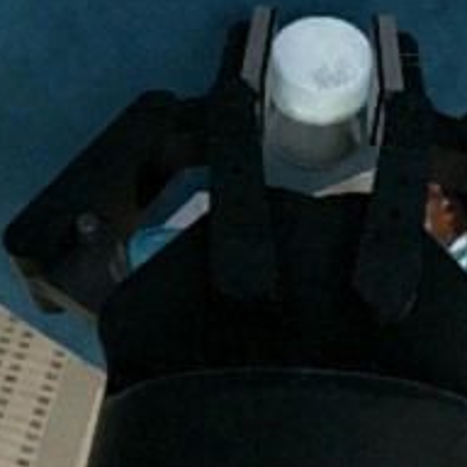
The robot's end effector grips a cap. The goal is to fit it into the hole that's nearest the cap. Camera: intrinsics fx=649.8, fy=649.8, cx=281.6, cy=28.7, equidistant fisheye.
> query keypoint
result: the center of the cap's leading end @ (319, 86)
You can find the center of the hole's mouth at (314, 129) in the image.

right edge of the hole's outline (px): (360, 134)
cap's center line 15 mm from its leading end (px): (321, 54)
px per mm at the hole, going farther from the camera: 2.3
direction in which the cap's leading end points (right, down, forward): [-0.01, 0.70, 0.71]
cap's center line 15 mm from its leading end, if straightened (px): (322, 52)
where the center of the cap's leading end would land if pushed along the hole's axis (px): (314, 130)
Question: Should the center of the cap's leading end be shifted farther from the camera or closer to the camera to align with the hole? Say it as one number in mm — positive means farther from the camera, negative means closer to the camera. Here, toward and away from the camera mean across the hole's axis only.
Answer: 0.2
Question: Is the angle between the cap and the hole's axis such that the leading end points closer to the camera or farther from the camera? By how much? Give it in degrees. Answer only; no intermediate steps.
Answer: farther, 3 degrees
